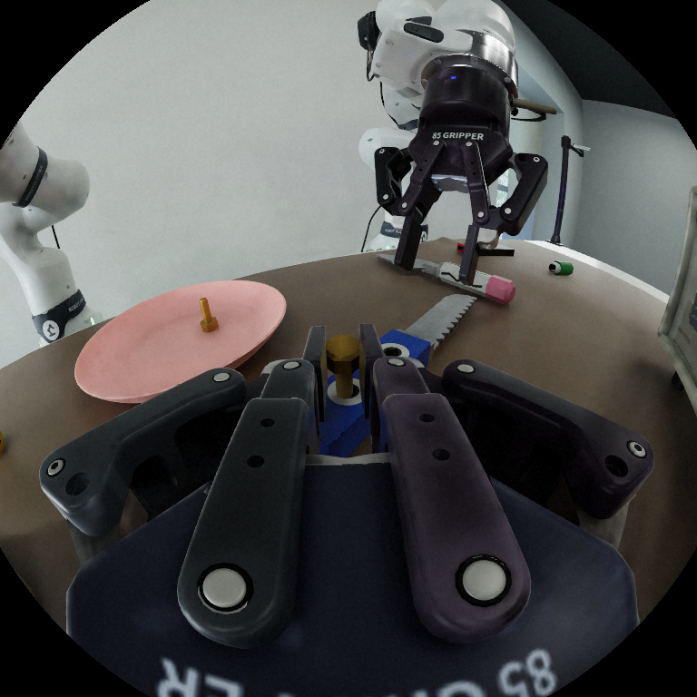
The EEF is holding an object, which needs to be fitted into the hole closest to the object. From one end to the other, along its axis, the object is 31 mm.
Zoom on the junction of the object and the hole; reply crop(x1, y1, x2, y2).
crop(280, 330, 390, 440)
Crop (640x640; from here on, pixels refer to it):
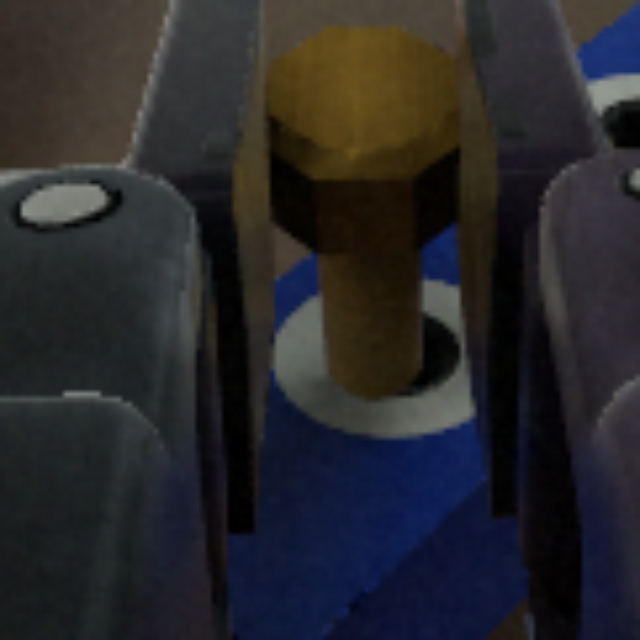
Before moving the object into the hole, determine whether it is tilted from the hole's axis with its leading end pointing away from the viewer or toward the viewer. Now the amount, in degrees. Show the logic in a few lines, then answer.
Leading end at (374, 373)
30 mm back along its center line: (362, 93)
If it were straight, that would be at (364, 61)
The difference has a component of 29.0 px toward the viewer
At about 7.4 px/mm, that's 29.0 / 7.4 = 3.9 mm
Its top leans asin(3.9 / 30) = 7° that way, so its leading end points away from the viewer
Answer: away, 7 deg
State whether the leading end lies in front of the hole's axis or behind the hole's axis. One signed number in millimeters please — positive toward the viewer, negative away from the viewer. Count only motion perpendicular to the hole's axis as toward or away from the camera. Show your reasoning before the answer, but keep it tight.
Leading end at (374, 373), hole at (393, 352)
Gap along the axis ≈ 2.6 mm
Pushed straight in, it lands at (375, 396)
Its miss has a component of 43.4 px toward the viewer
Scale that way ≈ 7.87 px/mm
Offset = 43.4 / 7.87 = 5.5 mm
Answer: 5.5
